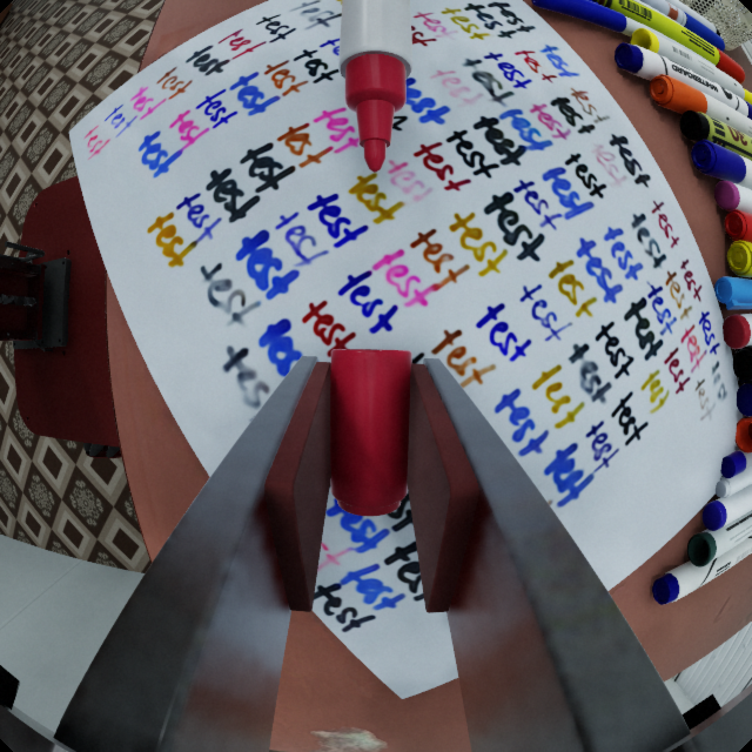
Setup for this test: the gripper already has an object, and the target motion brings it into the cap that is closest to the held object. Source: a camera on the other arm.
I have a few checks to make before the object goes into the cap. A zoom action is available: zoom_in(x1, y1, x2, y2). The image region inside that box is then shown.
zoom_in(230, 100, 590, 460)
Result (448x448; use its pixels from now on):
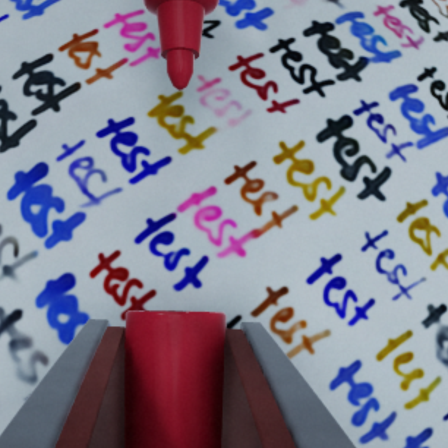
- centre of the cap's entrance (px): x=175, y=311
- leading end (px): x=180, y=90
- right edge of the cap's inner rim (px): x=219, y=312
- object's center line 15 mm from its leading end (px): x=180, y=14
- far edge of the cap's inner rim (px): x=175, y=311
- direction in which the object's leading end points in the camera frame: [-0.01, 0.98, 0.22]
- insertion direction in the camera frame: [-0.02, 1.00, 0.08]
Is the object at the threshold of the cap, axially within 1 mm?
no
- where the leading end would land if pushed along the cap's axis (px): x=175, y=311
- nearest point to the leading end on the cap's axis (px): x=180, y=101
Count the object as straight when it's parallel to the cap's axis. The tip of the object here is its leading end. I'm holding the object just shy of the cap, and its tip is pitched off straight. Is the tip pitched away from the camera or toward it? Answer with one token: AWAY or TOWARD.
AWAY
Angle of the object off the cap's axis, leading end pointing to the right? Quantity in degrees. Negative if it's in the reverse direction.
1
